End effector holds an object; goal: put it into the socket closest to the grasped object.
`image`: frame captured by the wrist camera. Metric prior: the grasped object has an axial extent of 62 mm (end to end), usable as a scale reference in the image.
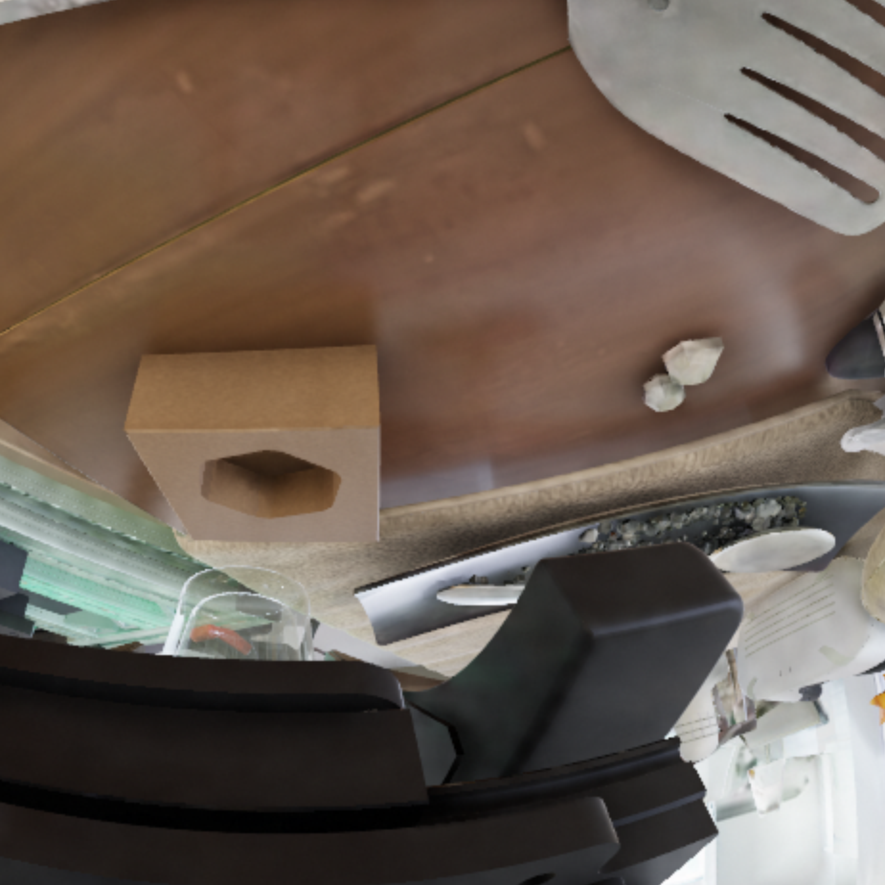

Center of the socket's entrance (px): (268, 488)
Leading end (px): (246, 593)
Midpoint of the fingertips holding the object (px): (229, 661)
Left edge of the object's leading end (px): (183, 587)
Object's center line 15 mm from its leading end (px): (241, 640)
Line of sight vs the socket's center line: 63°
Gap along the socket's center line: 32.8 mm
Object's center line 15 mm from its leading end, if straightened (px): (240, 643)
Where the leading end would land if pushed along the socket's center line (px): (256, 493)
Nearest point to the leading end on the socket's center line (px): (259, 590)

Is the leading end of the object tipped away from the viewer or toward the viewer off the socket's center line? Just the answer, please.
Away

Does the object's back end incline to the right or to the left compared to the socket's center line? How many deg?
0°

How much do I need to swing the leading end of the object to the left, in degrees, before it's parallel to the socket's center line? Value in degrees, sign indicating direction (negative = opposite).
0

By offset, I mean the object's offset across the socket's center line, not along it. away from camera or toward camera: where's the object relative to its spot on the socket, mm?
away from camera, 4.4 mm

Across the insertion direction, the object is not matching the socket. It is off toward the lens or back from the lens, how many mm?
Back from the lens, 4.4 mm.

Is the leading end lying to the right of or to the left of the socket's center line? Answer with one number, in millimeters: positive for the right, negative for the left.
-3.5

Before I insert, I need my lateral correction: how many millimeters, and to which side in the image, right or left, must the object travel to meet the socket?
3.5 mm, right
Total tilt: 10°
